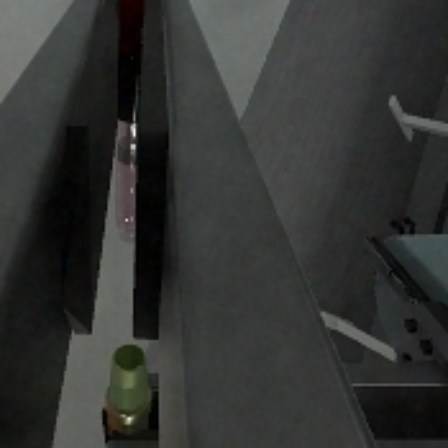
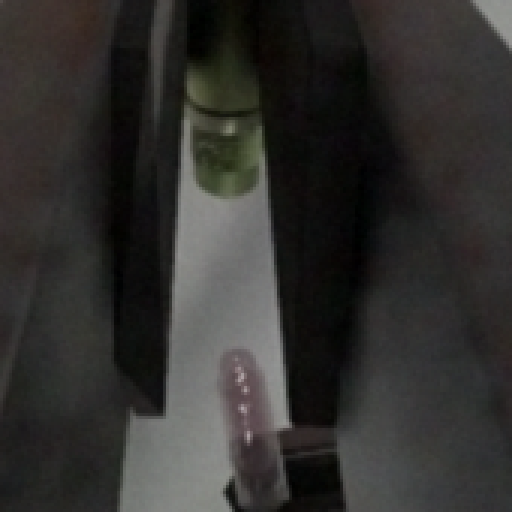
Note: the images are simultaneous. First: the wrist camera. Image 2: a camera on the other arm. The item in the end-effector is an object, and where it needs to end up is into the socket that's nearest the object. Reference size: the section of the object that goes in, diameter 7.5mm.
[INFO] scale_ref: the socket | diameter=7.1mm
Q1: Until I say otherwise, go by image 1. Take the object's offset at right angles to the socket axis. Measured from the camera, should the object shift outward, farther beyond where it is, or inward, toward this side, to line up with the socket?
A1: Outward
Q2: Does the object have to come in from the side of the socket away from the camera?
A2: No
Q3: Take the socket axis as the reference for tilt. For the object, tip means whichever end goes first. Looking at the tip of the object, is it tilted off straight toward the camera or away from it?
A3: Away
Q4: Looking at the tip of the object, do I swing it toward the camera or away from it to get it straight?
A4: Toward
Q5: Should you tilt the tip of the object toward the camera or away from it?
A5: toward
